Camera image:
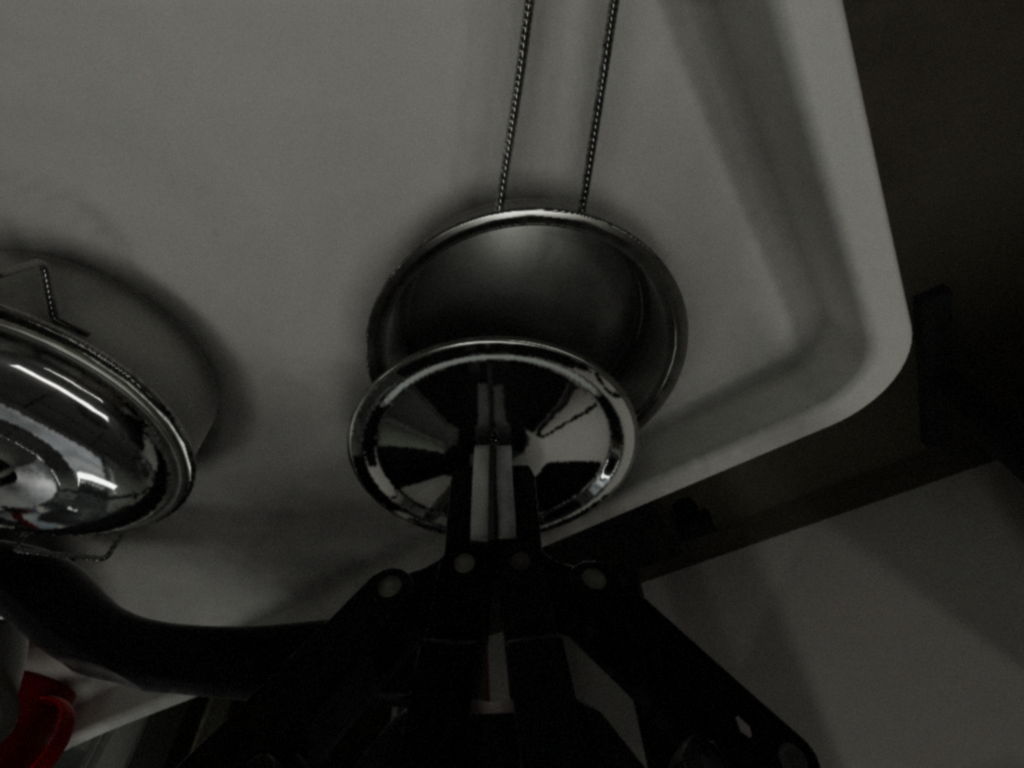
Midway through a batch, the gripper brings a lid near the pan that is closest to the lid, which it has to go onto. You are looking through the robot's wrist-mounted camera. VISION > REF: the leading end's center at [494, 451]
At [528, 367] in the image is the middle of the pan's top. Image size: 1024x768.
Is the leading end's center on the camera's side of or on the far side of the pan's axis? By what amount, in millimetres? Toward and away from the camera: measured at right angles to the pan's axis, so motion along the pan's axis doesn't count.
34.2 mm to the far side

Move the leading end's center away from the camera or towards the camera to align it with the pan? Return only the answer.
towards

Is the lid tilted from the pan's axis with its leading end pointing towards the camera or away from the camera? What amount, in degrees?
1° towards

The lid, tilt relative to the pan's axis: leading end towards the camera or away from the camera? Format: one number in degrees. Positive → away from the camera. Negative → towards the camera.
-1

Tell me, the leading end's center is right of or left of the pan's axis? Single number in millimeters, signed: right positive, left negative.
-13.0

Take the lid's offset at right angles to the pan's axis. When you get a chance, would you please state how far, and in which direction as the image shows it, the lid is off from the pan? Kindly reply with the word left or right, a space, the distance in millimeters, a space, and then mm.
left 13.0 mm

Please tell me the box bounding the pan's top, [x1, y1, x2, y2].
[364, 208, 688, 472]

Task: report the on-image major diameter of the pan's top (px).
326

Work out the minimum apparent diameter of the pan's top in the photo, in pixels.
262

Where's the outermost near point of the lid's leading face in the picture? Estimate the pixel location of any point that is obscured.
[482, 333]

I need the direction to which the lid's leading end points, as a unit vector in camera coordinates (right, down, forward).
[-0.05, -0.64, 0.77]

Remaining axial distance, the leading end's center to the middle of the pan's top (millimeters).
1.9 mm

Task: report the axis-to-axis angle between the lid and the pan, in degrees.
1
